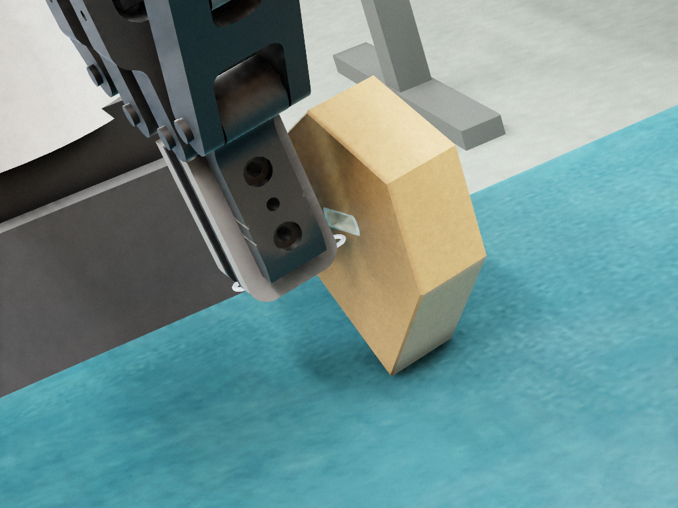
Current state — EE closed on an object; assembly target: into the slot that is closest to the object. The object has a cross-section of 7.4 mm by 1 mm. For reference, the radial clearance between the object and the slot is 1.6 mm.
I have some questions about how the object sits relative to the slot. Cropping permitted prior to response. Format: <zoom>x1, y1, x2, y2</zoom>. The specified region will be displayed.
<zoom>310, 180, 410, 280</zoom>
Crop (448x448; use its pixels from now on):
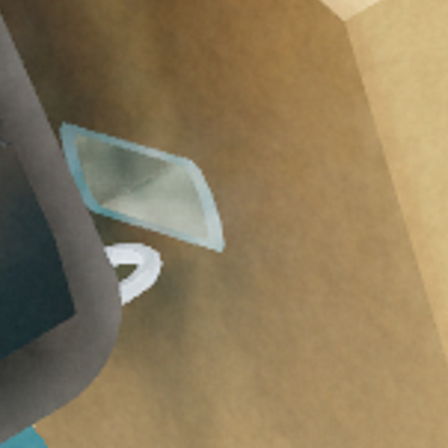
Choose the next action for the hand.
Swing the object's rear end 4° toward the bottom of the picture and 10° toward the viewer, pivoting on its leading end. Turn it 5° clockwise, as seen from its rear end. Move the object 3 mm toward the top of the picture. Then push it straight in.
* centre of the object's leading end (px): (154, 252)
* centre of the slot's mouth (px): (141, 186)
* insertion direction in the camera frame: [0.77, -0.46, 0.44]
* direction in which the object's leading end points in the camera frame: [0.86, -0.43, 0.28]
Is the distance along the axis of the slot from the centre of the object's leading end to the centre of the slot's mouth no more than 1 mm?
yes
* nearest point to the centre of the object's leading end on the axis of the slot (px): (129, 193)
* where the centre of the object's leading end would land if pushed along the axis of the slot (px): (166, 245)
